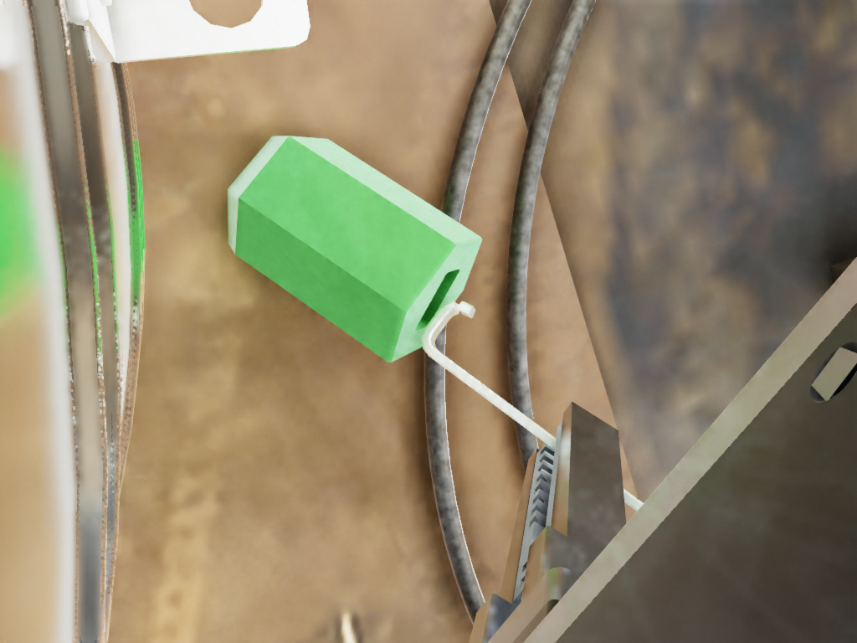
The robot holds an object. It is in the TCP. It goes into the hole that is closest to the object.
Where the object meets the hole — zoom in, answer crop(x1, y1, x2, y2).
crop(360, 230, 570, 440)
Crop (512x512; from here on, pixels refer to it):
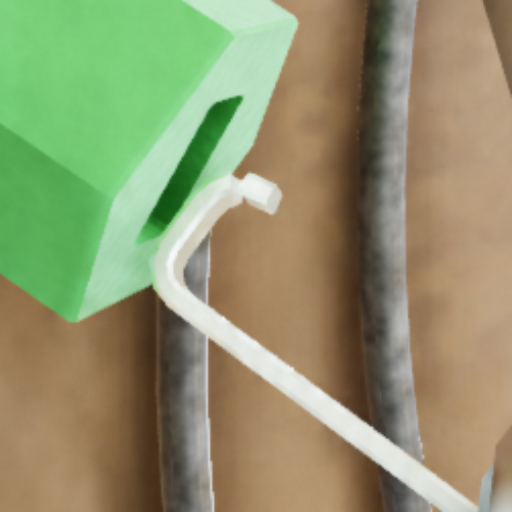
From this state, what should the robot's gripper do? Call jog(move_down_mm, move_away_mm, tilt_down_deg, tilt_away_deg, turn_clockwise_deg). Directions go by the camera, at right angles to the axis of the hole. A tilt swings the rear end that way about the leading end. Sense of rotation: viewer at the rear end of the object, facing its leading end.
jog(-4.1, -4.8, -2, -3, -21)
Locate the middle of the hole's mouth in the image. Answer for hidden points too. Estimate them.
(189, 170)
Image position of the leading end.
(182, 218)
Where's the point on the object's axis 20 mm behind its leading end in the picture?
(351, 342)
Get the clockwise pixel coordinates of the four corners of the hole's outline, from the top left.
(212, 103), (246, 92), (167, 232), (130, 248)
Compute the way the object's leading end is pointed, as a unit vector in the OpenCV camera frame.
[-0.79, -0.58, 0.18]
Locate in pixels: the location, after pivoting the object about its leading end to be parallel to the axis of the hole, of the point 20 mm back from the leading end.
(355, 335)
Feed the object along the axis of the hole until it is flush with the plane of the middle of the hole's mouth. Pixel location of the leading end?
(174, 212)
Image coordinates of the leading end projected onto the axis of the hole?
(197, 175)
